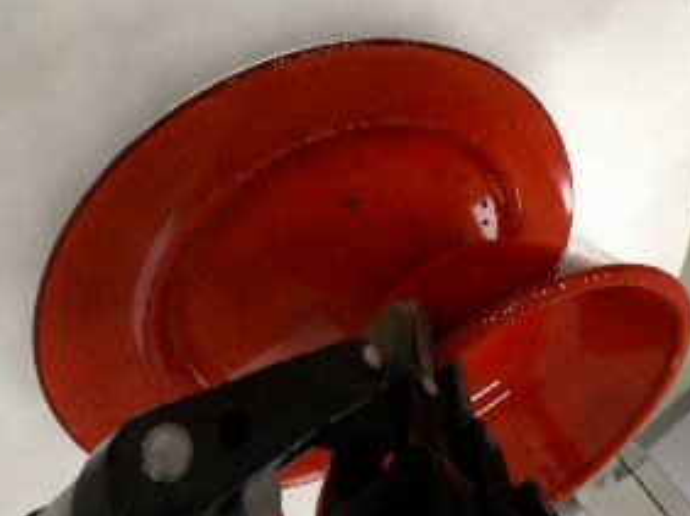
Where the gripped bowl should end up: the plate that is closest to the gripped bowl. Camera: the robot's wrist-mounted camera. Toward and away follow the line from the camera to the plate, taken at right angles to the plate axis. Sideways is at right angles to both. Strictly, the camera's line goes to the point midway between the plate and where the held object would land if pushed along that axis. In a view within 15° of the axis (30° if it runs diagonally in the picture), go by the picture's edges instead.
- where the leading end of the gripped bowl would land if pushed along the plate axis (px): [441, 287]
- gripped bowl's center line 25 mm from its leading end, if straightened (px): [490, 358]
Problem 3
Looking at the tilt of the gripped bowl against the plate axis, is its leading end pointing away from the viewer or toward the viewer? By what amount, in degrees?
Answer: 1 degree toward
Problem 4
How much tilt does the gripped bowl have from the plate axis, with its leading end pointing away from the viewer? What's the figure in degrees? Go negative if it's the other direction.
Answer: -1
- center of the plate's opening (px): [394, 296]
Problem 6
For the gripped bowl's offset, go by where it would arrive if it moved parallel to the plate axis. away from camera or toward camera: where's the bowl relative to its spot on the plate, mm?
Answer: away from camera, 15.6 mm
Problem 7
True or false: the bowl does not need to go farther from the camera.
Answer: True
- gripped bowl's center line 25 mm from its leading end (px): [488, 361]
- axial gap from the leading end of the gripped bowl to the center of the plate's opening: 0.0248 m
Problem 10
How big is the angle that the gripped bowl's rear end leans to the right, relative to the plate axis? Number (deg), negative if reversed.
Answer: -4
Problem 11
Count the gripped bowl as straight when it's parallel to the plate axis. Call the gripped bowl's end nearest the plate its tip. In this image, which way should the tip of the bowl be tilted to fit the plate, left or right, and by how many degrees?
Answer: Left, 4 degrees
